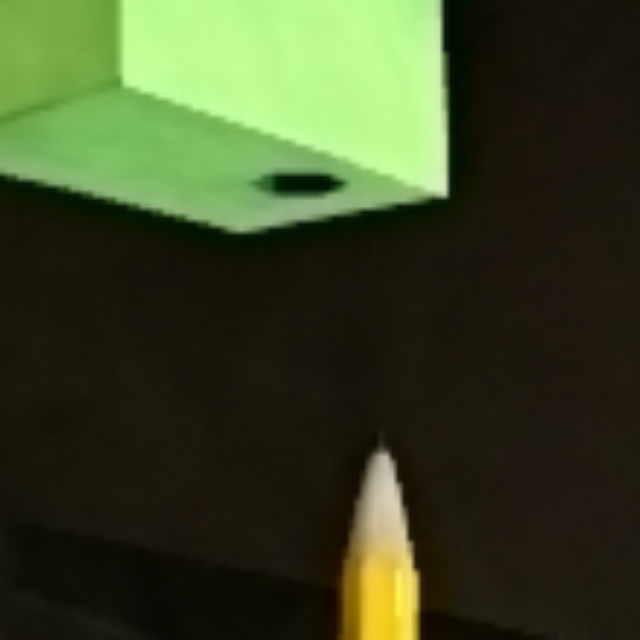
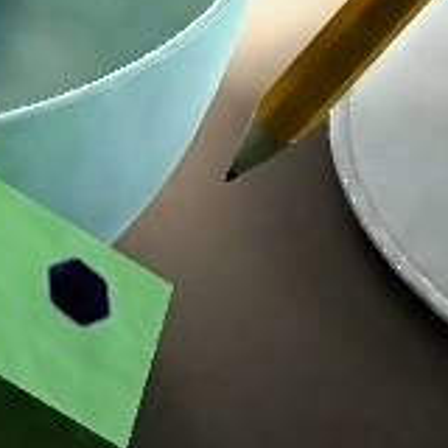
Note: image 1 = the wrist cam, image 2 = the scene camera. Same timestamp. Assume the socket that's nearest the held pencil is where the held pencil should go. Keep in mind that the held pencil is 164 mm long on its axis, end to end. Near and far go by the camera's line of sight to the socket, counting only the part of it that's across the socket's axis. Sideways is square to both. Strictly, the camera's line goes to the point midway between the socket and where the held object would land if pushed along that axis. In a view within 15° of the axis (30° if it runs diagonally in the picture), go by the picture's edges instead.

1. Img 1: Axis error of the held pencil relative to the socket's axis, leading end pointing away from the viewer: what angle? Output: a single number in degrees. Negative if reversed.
5

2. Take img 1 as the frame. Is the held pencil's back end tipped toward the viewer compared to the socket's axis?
yes

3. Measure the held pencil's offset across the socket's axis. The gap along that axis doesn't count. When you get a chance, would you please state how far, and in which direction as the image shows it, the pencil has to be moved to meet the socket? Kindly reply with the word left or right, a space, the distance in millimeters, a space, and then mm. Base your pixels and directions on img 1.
left 8.0 mm

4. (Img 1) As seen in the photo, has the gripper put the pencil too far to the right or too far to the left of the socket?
It has put it too far to the right.

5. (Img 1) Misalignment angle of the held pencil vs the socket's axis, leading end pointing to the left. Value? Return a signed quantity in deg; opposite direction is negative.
0

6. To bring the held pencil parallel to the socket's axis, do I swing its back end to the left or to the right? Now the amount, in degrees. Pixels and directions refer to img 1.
0°
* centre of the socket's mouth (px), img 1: (298, 184)
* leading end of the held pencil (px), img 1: (380, 428)
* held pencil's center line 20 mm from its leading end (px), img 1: (378, 621)
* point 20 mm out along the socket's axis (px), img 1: (301, 369)
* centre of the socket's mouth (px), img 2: (79, 292)
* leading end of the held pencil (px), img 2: (226, 180)
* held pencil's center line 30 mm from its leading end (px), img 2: (347, 46)
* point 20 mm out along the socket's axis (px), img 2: (160, 221)
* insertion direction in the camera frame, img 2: [-0.48, 0.52, 0.71]
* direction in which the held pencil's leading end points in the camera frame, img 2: [-0.43, 0.59, 0.69]
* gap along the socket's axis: 26.1 mm
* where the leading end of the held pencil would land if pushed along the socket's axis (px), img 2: (119, 272)
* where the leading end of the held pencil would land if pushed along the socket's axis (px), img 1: (376, 184)

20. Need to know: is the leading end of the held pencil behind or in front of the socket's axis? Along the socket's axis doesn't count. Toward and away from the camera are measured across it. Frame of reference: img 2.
behind

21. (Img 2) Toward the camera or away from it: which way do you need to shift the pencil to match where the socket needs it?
Toward
